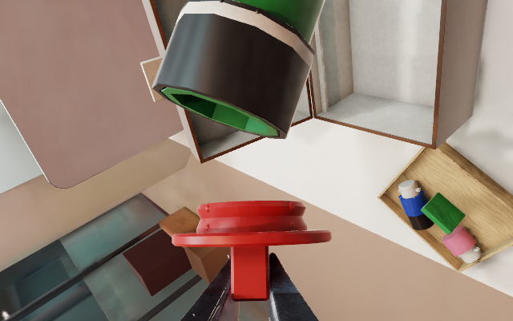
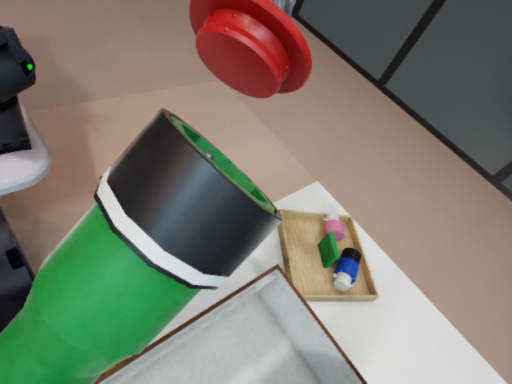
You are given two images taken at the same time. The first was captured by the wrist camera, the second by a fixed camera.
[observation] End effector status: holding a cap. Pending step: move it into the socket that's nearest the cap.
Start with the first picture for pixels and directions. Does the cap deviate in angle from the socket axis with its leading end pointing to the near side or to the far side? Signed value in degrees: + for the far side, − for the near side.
9
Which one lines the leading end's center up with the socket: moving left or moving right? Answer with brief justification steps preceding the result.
Leading end at (251, 204), socket at (220, 114)
Gap along the axis ≈ 31.5 mm
Pushed straight in, it lands at (278, 126)
Its miss has a component of 58.4 px right
Scale that way ≈ 2.45 px/mm
Offset = 58.4 / 2.45 = 23.8 mm
Answer: left
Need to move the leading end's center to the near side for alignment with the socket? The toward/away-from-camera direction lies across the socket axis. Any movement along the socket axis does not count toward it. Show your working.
The first picture: leading end at (251, 204), socket at (220, 114)
The second picture: leading end at (236, 68), socket at (226, 164)
Let g be the gap along the axis, d the offset away from the first picture's camera, and s the offset to the right in the first picture
s ≈ 23.9 mm
In the first picture it looks 27.7 mm out along the axis: 0.99 g + 0.16 d - 0.01 s = 27.7
In the second picture it looks -24.5 mm across the axis (right is positive): 0.97 d - 0.23 s = -24.5
Solving: g = 31.4 mm, d = -19.6 mm
Answer: no
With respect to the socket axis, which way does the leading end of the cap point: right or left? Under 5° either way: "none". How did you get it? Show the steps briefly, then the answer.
Leading end at (251, 204)
30 mm back along its center line: (253, 287)
If it were straight, that would be at (224, 281)
The difference has a component of 28.0 px right
At about 2.7 px/mm, that's 28.0 / 2.7 = 10.4 mm
Its back end leans asin(10.4 / 30) = 20° that way, so its leading end points left
Answer: left
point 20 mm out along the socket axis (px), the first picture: (205, 157)
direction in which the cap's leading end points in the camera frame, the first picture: [-0.03, -0.98, 0.18]
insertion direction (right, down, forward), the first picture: [0.33, -0.94, 0.07]
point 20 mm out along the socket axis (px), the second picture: (261, 126)
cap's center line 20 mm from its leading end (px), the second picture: (257, 32)
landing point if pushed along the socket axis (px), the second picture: (187, 123)
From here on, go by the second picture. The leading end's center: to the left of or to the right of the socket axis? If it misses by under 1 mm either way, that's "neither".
left
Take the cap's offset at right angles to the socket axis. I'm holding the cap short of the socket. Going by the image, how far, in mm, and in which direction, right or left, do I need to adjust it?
22.7 mm, right
